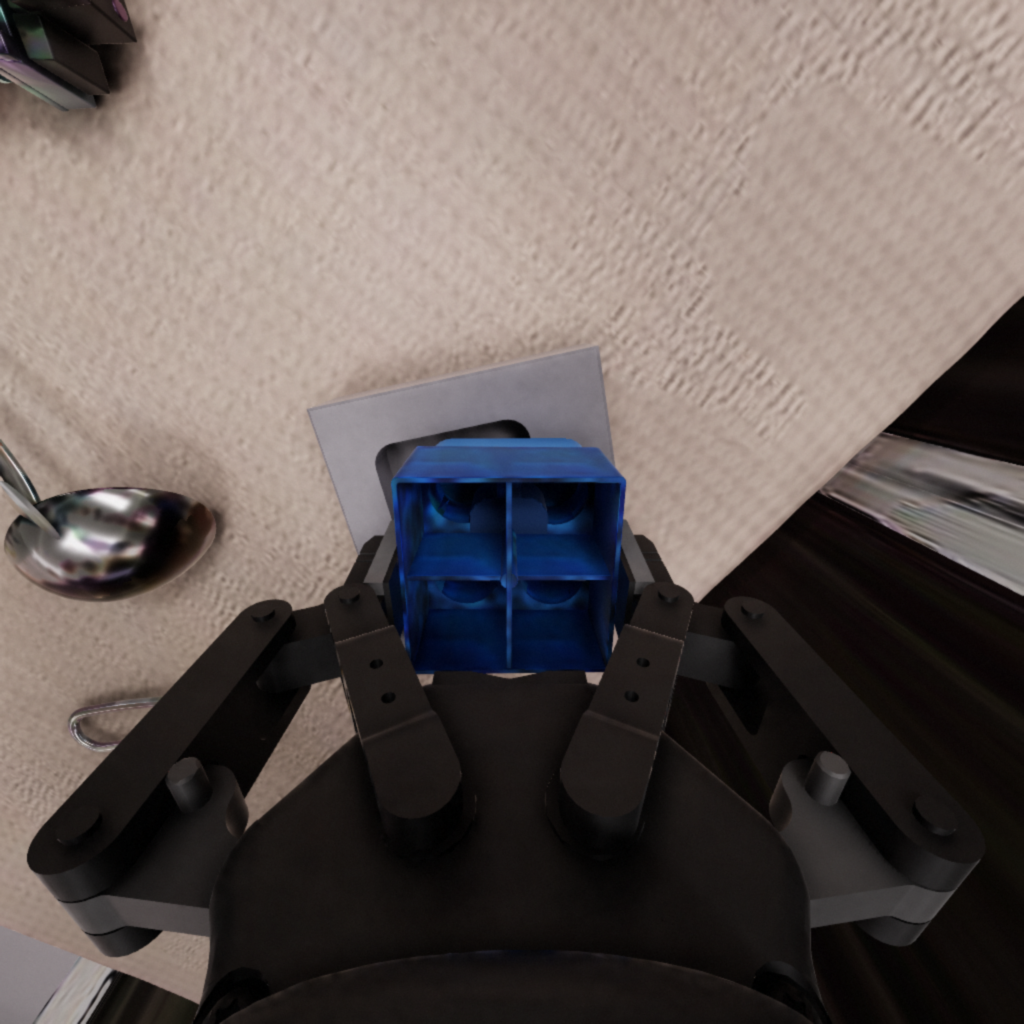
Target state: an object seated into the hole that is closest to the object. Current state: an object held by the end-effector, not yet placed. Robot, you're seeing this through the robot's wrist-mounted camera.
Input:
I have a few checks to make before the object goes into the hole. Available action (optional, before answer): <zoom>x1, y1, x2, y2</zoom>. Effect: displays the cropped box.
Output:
<zoom>340, 300, 770, 730</zoom>
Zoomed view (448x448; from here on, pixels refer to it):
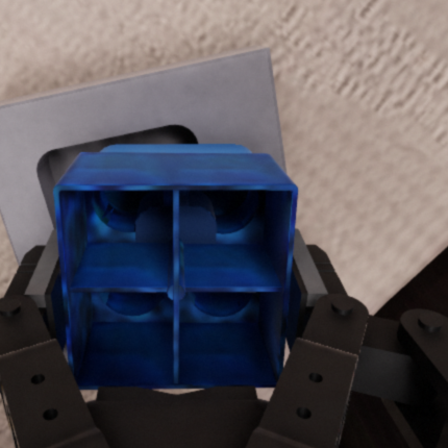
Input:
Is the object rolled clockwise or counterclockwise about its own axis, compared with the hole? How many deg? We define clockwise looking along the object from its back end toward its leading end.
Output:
Clockwise, 12°
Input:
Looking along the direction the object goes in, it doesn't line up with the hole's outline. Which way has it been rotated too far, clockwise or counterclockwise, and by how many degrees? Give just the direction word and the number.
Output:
clockwise 12
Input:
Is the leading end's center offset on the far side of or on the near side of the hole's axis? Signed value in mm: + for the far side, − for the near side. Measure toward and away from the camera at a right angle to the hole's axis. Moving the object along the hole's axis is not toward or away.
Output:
0
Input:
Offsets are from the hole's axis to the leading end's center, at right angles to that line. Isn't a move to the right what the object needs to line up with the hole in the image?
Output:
No
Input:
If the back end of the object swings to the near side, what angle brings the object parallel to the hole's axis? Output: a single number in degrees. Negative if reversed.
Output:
0
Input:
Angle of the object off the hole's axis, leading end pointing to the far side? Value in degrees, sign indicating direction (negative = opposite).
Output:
0
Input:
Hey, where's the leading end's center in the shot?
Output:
(175, 223)
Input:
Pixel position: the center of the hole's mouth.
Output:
(131, 216)
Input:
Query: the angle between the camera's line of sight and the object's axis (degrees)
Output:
20°
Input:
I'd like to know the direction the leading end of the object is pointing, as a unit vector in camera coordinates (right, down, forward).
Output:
[-0.01, -0.34, 0.94]
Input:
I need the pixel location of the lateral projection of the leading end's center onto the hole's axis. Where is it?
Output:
(131, 217)
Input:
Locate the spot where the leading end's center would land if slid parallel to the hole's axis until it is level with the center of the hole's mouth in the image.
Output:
(175, 222)
